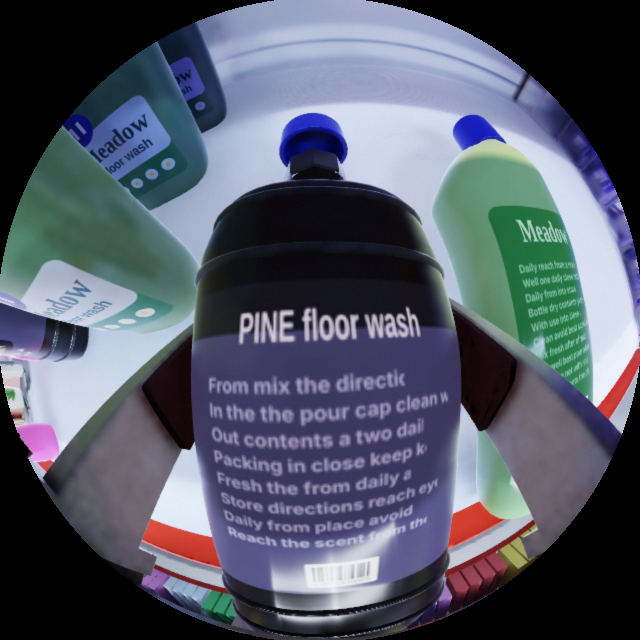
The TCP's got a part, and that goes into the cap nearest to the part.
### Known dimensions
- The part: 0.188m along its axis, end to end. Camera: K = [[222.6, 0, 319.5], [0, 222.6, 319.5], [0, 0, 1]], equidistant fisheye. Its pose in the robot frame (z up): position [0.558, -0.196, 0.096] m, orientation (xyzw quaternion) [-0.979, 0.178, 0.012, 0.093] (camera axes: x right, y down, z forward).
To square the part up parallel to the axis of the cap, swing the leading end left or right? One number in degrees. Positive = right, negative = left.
-1

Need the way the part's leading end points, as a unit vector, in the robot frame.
[0.29, 0.95, -0.13]

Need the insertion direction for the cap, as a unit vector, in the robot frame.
[0.29, 0.96, 0.03]
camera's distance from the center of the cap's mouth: 11.6 cm
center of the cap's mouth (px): [313, 153]
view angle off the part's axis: 34°
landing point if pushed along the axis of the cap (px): [313, 158]
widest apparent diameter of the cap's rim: 60 px
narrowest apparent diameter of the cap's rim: 43 px

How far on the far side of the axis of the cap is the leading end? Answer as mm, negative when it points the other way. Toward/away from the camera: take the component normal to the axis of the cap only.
3.4

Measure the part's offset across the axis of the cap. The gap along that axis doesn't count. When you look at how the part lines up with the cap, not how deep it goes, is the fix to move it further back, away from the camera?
No

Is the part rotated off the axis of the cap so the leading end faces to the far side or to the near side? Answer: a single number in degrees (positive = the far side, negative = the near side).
9

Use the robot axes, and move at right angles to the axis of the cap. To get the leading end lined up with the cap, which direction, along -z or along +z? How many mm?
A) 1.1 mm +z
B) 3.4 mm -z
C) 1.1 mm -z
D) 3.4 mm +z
D

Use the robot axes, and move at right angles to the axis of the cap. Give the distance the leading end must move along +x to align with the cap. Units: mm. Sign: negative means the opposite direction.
0.3
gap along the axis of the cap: 10.8 mm
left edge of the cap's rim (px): [283, 156]
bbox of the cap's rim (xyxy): [283, 129, 343, 173]
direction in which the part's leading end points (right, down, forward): [-0.05, -0.95, 0.31]
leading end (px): [314, 172]
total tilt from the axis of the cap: 9°
